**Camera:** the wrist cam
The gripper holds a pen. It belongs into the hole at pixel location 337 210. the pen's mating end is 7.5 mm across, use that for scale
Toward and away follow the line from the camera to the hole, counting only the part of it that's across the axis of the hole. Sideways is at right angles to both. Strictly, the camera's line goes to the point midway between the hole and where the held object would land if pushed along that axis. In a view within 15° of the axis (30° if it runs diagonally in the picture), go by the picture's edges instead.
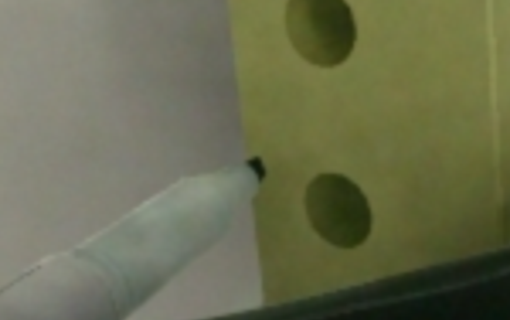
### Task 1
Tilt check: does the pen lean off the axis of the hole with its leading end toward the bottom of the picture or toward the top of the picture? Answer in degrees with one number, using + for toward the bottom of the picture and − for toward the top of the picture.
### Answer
-4

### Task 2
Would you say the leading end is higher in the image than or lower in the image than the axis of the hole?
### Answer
higher

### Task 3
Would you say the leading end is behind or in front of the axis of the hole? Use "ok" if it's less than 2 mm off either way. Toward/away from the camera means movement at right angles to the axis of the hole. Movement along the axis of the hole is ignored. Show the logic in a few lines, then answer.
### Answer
Leading end at x=260, y=166, hole at x=337, y=210
Gap along the axis ≈ 2.0 mm
Pushed straight in, it lands at x=271, y=160
Its miss has a component of 30.7 px away from the viewer
Scale that way ≈ 6.42 px/mm
Offset = 30.7 / 6.42 = 4.8 mm
Answer: behind

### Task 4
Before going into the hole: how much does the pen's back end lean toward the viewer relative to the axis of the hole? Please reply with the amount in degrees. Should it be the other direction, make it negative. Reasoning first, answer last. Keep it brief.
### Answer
Leading end at x=260, y=166
30 mm back along its center line: x=98, y=284
If it were straight, that would be at x=76, y=270
The difference has a component of 10.6 px toward the viewer
At about 6.29 px/mm, that's 10.6 / 6.29 = 1.7 mm
Its back end leans asin(1.7 / 30) = 3° that way, so its leading end points away from the viewer
Answer: 3
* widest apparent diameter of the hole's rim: 81 px
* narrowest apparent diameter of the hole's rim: 61 px
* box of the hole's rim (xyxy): [304, 172, 372, 248]
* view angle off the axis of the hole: 41 degrees
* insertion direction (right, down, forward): [0.60, -0.33, 0.73]
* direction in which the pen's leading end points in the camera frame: [0.52, -0.37, 0.77]
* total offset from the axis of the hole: 10.1 mm
